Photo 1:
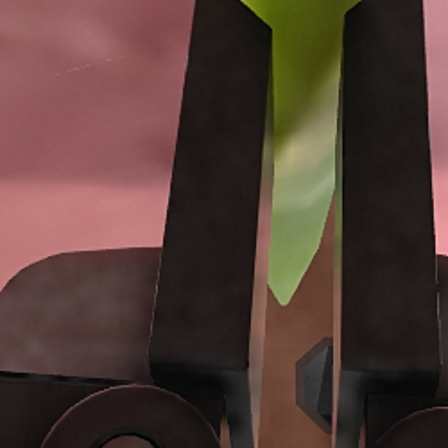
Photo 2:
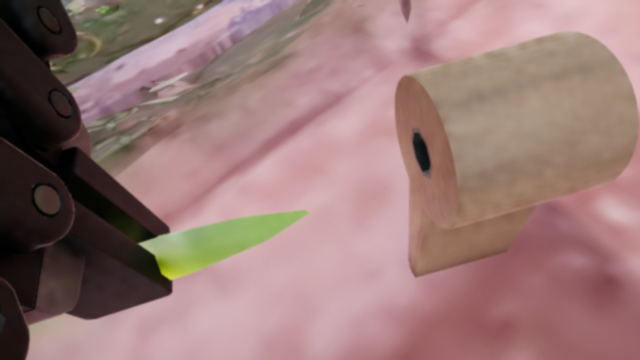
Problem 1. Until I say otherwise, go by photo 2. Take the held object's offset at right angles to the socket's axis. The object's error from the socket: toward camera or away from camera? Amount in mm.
Toward camera, 8 mm.
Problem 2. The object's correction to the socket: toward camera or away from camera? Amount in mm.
Away from camera, 8 mm.
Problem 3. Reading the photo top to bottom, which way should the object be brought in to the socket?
Toward the top
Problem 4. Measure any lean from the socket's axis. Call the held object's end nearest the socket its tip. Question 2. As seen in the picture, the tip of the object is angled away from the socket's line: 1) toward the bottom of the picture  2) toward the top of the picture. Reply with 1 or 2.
2
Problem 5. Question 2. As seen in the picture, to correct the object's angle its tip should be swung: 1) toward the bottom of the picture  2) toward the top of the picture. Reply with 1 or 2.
1
